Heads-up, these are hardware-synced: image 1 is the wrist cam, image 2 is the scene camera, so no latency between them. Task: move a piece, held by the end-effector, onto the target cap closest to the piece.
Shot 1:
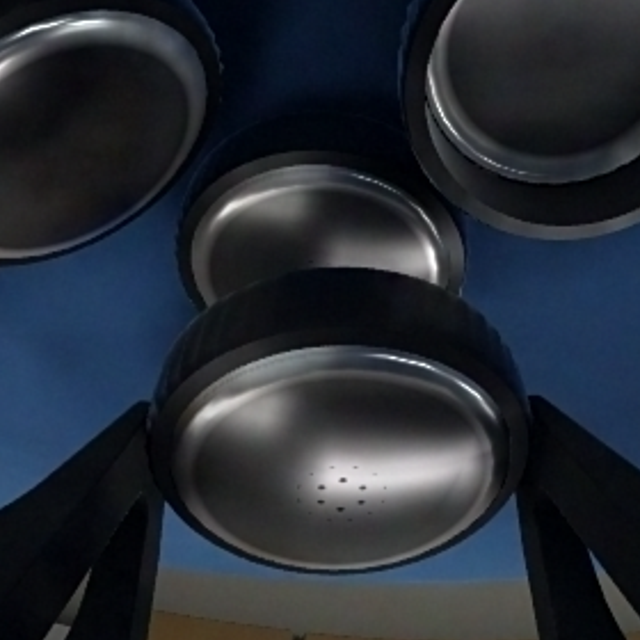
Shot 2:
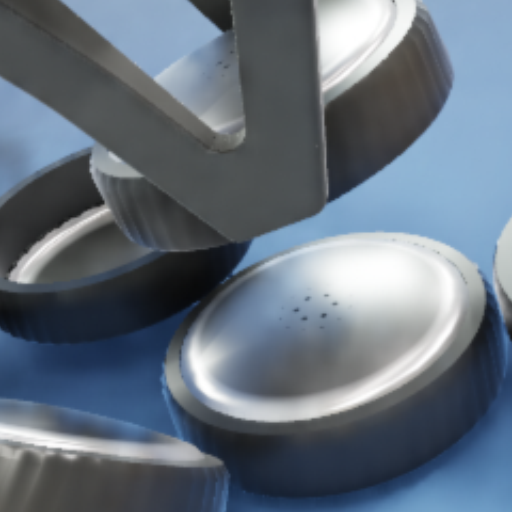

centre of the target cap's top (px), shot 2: (315, 307)
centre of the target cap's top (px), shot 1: (318, 286)
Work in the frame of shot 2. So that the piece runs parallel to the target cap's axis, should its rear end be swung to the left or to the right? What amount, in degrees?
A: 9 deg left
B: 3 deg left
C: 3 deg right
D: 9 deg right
D
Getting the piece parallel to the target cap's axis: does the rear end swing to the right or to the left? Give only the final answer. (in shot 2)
right
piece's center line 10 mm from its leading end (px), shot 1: (340, 462)
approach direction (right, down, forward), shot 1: [0.04, -0.52, 0.85]
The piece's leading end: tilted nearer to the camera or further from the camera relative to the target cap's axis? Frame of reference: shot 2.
nearer
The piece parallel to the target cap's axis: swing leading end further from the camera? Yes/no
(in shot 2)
yes
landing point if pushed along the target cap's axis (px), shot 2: (329, 288)
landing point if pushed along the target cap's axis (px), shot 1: (343, 296)
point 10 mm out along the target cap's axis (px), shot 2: (298, 257)
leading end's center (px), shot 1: (338, 416)
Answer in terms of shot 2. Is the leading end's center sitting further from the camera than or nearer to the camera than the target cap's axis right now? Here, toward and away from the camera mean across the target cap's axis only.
further
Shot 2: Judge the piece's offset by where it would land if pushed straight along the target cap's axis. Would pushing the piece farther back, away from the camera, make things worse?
Yes
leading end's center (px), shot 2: (284, 145)
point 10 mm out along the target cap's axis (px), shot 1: (315, 325)
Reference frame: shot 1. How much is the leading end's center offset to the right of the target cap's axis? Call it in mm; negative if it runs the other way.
4.7
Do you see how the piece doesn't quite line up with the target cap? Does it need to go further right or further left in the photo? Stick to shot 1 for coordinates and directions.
It needs to go further left.
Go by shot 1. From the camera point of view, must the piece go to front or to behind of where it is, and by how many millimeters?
To front, 2.1 mm
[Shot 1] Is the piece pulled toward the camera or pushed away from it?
pushed
